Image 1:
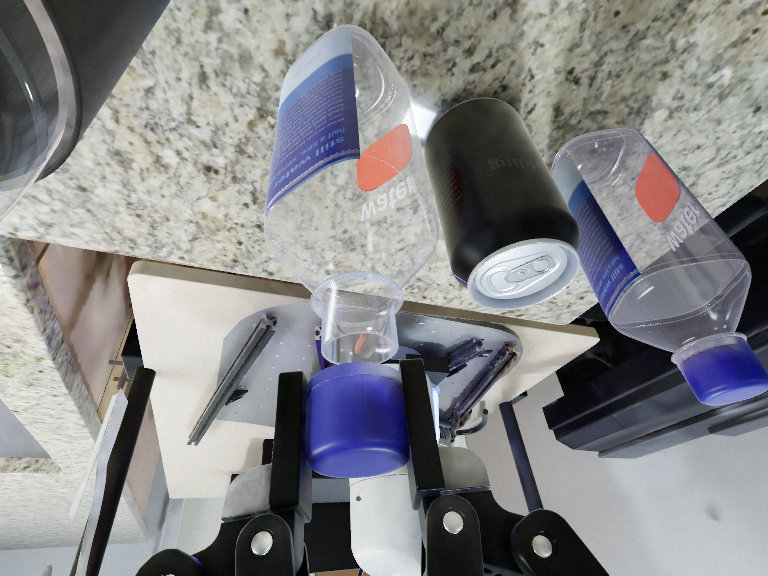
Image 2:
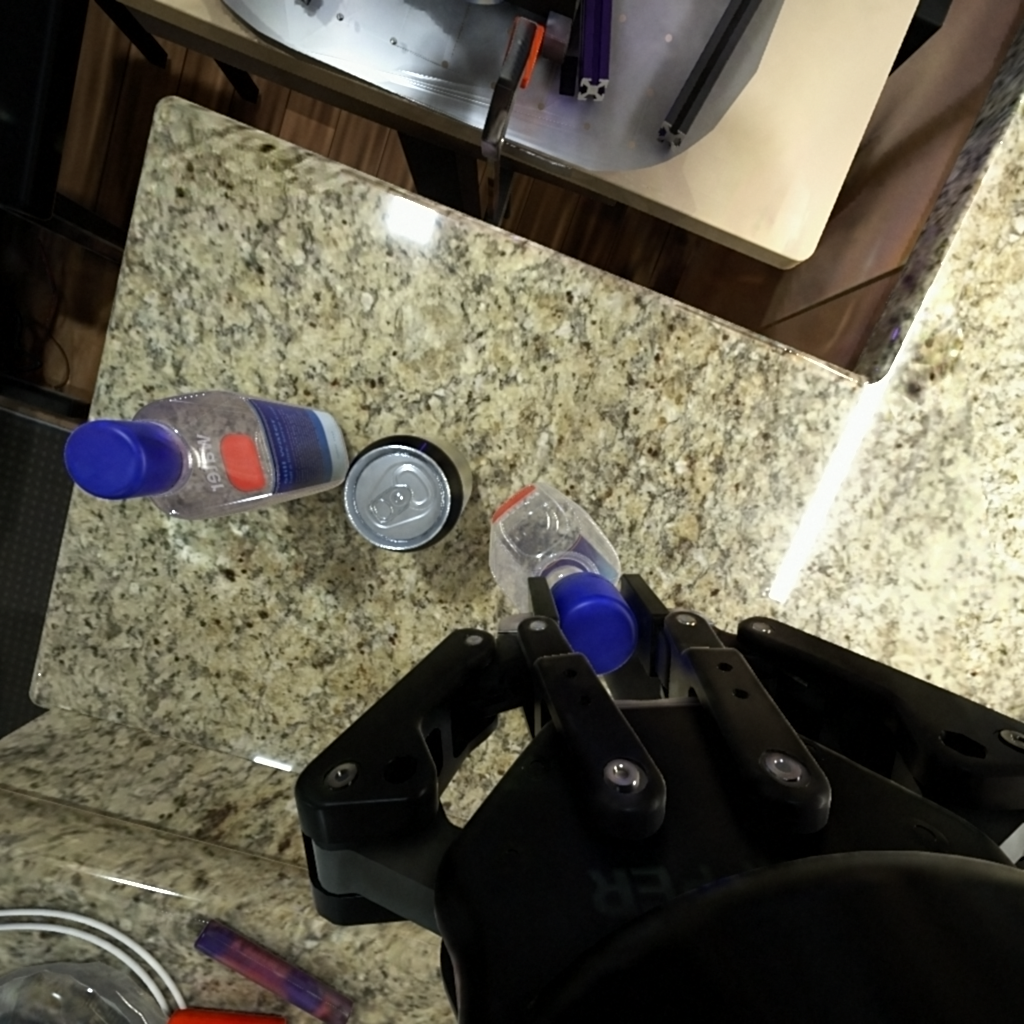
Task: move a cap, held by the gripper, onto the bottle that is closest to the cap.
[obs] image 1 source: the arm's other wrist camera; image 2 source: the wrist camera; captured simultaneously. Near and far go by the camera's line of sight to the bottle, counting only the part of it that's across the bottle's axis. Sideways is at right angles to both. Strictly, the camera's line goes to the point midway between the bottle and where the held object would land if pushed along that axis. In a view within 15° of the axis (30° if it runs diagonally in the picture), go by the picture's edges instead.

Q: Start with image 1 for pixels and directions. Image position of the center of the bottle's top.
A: (360, 350)
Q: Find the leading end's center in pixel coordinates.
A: (357, 386)
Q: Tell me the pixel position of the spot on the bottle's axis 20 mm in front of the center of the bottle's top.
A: (363, 410)
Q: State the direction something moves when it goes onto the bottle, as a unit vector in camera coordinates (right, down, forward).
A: [-0.08, -0.80, 0.60]
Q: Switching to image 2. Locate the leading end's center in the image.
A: (582, 608)
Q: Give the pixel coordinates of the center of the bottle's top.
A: (572, 601)
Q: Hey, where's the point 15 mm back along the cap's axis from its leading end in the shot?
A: (591, 627)
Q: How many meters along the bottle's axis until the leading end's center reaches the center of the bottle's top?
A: 0.012 m
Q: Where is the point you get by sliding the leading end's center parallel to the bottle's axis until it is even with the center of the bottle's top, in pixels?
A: (576, 597)
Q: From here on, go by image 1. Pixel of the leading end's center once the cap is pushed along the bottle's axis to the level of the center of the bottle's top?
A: (355, 352)
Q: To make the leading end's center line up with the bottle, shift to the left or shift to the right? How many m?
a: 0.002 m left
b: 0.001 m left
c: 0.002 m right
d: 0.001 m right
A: c
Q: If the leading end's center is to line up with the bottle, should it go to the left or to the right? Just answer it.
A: Right
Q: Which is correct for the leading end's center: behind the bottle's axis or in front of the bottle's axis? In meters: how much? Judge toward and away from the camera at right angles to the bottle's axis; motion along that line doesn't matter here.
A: 0.001 m behind
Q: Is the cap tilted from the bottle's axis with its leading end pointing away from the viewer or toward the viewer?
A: Away
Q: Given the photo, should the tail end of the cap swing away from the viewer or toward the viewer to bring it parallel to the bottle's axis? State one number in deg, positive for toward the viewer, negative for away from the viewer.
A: -4
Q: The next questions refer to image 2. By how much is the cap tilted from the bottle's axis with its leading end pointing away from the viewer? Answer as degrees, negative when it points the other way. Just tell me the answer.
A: -4
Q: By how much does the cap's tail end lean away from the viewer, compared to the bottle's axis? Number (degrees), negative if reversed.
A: 4
